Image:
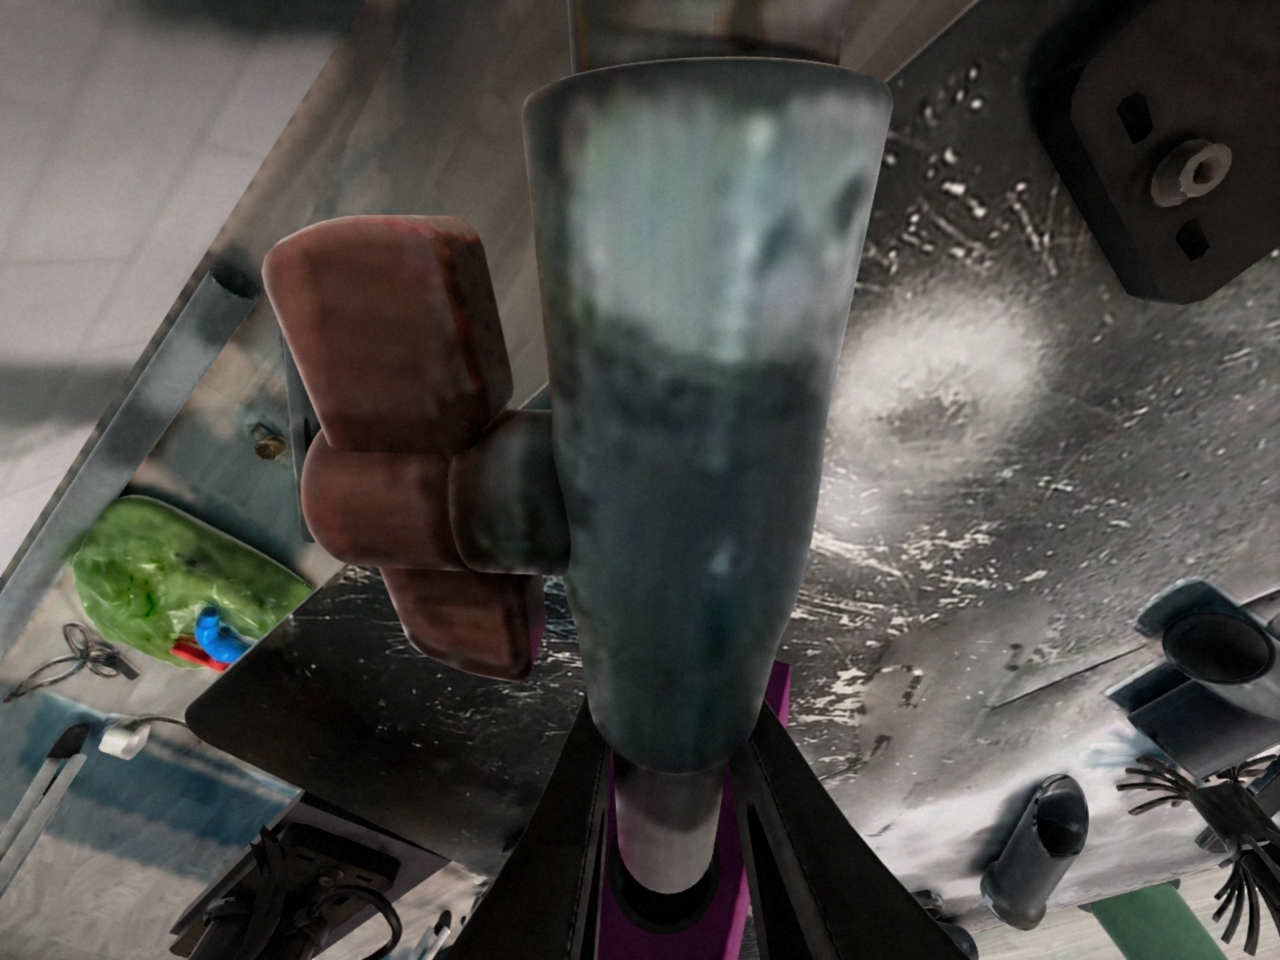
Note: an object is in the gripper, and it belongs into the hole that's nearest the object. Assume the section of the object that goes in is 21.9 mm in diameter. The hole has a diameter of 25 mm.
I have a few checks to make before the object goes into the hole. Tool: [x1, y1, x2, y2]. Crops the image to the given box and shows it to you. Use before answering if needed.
[370, 400, 930, 960]
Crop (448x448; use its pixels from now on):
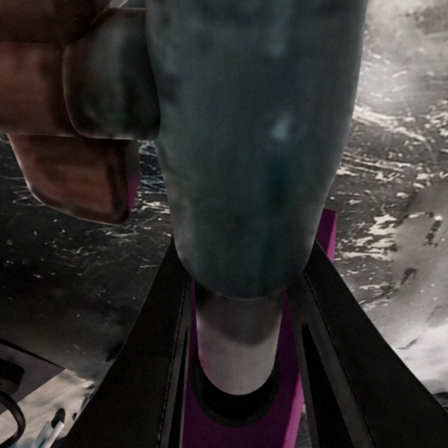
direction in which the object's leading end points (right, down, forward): [0.01, 0.87, 0.50]
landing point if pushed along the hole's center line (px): (242, 382)
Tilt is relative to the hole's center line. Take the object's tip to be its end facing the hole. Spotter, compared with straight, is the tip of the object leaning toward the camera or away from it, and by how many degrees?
Away from the camera, 3.0°
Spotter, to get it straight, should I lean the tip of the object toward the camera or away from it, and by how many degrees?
Toward the camera, 3.0°
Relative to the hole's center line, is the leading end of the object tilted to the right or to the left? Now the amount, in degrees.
left, 5.5°
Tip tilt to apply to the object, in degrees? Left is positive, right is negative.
-5.5°
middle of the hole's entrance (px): (234, 367)
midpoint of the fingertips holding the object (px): (238, 240)
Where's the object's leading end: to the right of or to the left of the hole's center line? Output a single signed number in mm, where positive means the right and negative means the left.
2
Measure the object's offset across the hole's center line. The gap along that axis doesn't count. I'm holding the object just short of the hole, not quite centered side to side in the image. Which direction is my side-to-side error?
Rightward.
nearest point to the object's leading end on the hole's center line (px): (228, 331)
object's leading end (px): (236, 346)
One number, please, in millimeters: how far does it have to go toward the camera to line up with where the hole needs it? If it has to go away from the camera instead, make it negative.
-4 mm
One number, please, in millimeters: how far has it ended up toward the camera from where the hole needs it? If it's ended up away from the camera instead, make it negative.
+4 mm
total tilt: 6.3°
